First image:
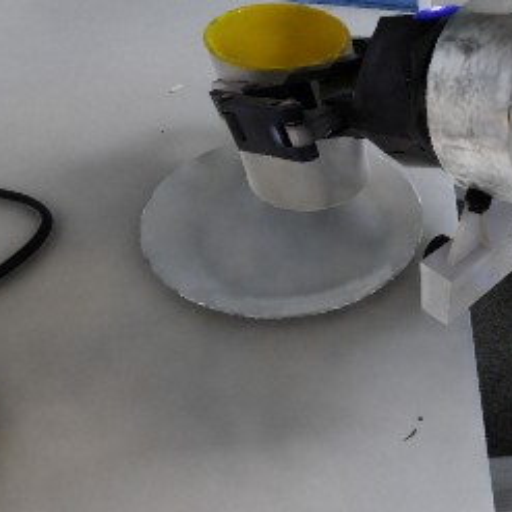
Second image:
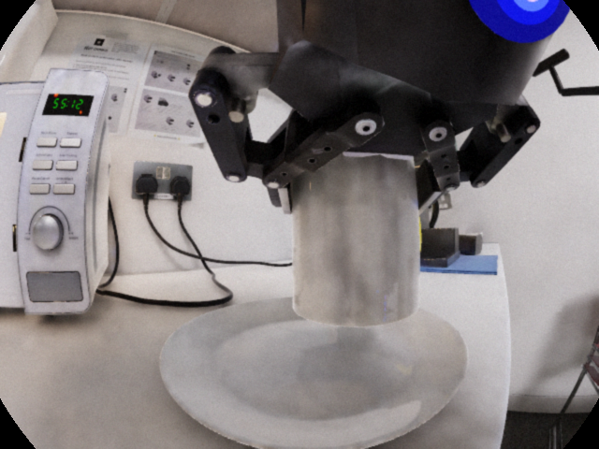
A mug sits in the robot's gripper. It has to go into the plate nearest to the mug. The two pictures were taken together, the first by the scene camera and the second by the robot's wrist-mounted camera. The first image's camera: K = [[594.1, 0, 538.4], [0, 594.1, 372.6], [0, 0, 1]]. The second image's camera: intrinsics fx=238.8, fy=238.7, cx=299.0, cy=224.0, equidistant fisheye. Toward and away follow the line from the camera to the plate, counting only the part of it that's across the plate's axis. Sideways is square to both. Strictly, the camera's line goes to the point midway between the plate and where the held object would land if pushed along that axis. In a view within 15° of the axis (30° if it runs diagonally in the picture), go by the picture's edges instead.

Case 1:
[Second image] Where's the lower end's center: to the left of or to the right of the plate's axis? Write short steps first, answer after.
Lower end at (356, 305), plate at (313, 333)
Gap along the axis ≈ 16.2 mm
Pushed straight in, it lands at (355, 328)
Its miss has a component of 41.5 px to the right
Scale that way ≈ 1.54 px/mm
Offset = 41.5 / 1.54 = 26.9 mm
Answer: Right
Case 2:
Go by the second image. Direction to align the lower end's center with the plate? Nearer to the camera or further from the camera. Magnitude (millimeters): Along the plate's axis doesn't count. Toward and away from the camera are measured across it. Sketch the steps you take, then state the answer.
The second image: lower end at (356, 305), plate at (313, 333)
The first image: lower end at (310, 174), plate at (289, 214)
Let g be the gap along the axis, d the offset away from the second image's camera, and s the offset to the right in the second image
s ≈ 27.0 mm
In the second image it looks 17.2 mm out along the axis: 0.91 g + 0.42 d - 0.04 s = 17.2
In the first image it looks 20.7 mm across the axis (right is positive): -0.43 d + 0.9 s = 20.7
Solving: g = 16.2 mm, d = 8.4 mm
Answer: Nearer, 8.4 mm
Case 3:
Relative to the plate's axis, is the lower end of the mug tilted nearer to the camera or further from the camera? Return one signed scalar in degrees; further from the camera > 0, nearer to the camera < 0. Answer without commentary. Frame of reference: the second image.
-3
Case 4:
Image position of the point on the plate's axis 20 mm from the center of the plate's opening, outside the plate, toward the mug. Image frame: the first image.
(283, 191)
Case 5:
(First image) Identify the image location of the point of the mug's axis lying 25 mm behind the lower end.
(303, 143)
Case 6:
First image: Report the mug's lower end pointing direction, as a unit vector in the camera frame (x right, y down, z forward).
[-0.11, 0.59, 0.80]
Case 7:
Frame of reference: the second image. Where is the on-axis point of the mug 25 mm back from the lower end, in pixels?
(356, 268)
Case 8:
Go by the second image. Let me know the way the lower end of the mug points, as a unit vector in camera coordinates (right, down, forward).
[0.02, 1.00, -0.07]
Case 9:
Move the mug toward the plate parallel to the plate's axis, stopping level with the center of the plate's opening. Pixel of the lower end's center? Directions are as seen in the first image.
(314, 192)
